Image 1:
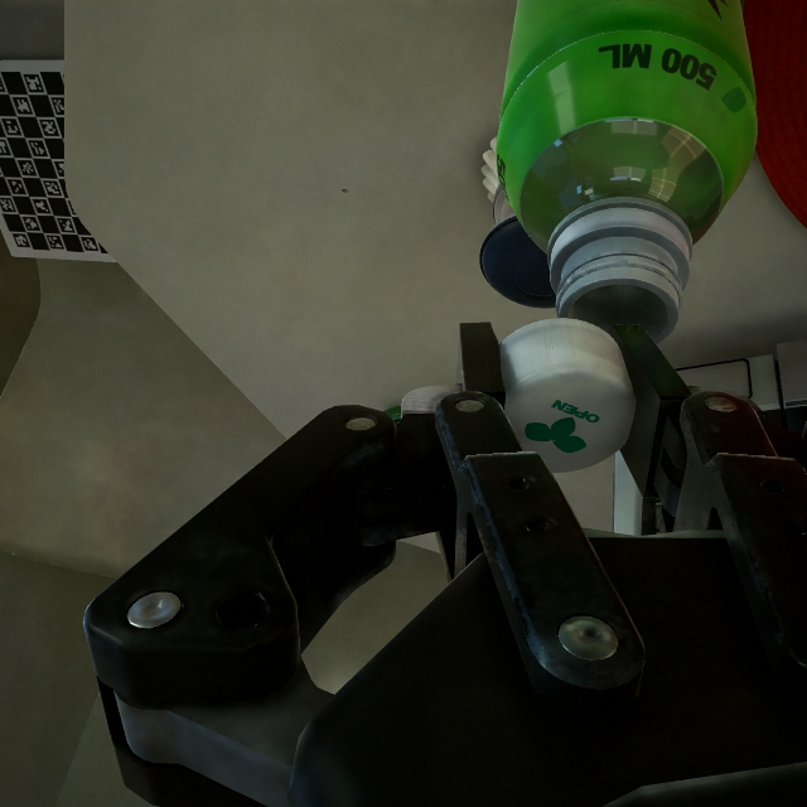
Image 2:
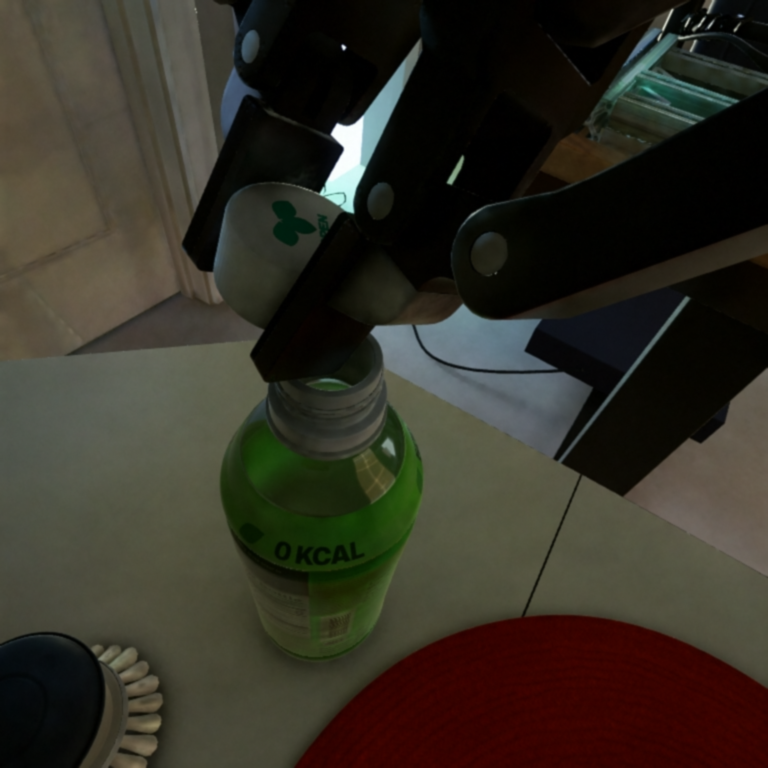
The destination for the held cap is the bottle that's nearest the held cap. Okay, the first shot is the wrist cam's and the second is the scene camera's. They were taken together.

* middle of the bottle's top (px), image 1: (617, 318)
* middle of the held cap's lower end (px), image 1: (552, 371)
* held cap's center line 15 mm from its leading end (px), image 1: (562, 418)
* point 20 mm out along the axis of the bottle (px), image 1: (616, 392)
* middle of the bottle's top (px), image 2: (330, 354)
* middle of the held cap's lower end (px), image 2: (282, 288)
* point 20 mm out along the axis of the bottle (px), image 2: (332, 289)
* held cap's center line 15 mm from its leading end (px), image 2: (300, 234)
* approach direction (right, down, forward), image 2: [-0.11, 0.62, 0.78]
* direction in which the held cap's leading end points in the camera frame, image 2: [-0.39, 0.58, 0.71]
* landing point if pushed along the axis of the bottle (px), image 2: (285, 328)
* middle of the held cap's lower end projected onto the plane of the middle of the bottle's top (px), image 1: (555, 326)

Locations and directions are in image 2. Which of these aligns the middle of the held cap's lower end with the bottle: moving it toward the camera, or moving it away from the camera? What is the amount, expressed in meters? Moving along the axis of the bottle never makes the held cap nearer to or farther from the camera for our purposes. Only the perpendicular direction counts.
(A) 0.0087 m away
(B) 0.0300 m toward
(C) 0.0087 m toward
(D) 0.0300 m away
C

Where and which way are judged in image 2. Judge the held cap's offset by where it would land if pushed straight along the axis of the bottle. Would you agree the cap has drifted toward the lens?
No

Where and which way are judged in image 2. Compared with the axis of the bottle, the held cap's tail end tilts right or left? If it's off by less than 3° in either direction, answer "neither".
right

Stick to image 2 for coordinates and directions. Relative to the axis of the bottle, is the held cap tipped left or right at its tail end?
right
